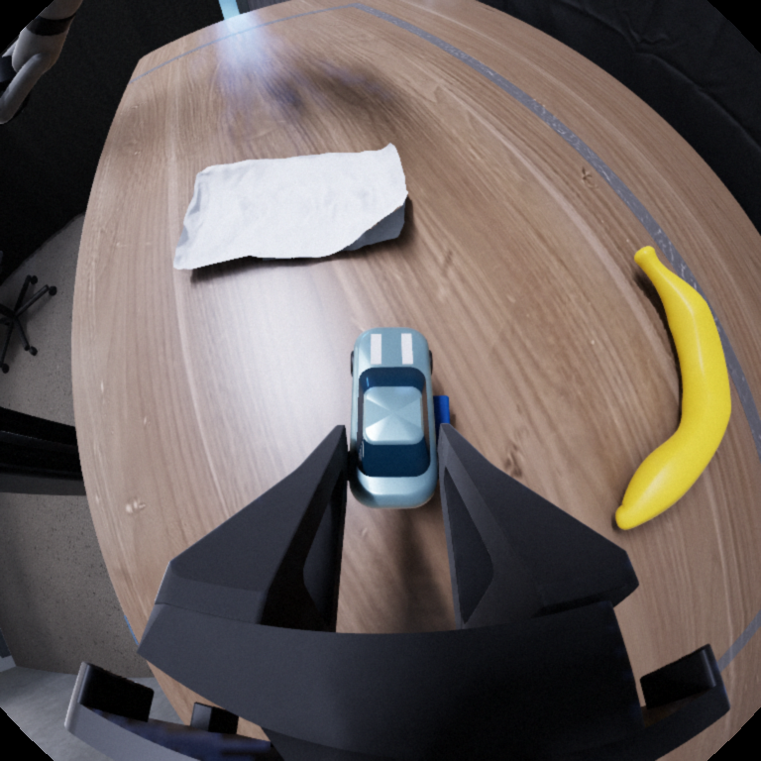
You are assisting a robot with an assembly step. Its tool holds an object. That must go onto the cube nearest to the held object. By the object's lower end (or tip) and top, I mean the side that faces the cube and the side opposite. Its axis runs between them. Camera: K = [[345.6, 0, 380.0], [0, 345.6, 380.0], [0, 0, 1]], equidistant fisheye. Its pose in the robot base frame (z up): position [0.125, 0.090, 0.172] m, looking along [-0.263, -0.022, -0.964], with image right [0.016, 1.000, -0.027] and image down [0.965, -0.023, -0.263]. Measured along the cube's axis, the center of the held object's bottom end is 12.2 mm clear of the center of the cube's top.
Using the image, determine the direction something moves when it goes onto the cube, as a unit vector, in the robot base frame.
[0.00, 0.00, -1.00]
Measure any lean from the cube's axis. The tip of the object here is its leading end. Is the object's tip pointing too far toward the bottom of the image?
Yes
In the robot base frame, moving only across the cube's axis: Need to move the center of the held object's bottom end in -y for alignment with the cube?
no
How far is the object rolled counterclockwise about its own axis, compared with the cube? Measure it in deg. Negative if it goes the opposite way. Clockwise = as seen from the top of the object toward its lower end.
-0.6
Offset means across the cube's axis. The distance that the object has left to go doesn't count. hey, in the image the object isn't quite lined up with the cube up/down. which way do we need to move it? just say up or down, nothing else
down
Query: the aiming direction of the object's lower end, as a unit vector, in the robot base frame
[0.22, -0.01, -0.98]
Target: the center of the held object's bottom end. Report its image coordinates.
(392, 417)
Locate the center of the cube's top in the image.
(421, 424)
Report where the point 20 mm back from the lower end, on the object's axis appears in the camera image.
(392, 395)
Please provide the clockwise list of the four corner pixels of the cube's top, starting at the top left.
(390, 395), (449, 394), (452, 453), (391, 455)
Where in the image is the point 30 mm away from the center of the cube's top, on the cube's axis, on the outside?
(429, 412)
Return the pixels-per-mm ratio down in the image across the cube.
2.3
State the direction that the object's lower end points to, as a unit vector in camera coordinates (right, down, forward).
[0.02, 0.47, 0.88]
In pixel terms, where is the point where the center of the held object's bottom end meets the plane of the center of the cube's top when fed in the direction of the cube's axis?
(391, 421)
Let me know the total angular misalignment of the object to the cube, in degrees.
12.8 degrees
